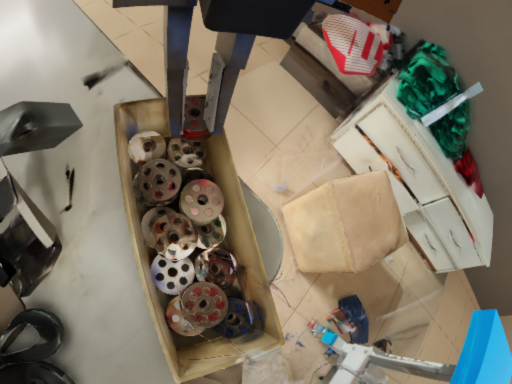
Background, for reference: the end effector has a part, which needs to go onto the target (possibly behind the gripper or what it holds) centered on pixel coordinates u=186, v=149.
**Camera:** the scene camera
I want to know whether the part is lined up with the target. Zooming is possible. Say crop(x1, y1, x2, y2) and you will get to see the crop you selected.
crop(140, 90, 240, 190)
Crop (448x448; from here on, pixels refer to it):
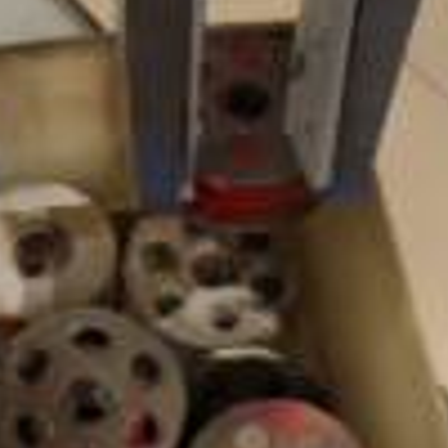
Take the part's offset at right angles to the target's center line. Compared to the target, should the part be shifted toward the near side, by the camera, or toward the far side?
Toward the near side, 6.1 mm.
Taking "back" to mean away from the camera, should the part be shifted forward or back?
forward
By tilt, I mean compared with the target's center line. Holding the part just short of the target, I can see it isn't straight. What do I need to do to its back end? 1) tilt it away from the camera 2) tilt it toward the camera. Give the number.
2
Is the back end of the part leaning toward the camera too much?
No
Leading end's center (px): [237, 157]
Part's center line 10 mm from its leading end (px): [246, 106]
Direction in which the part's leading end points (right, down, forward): [-0.31, 0.43, 0.85]
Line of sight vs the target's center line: 28°
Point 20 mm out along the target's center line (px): [225, 198]
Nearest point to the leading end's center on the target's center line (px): [226, 194]
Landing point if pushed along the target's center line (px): [219, 232]
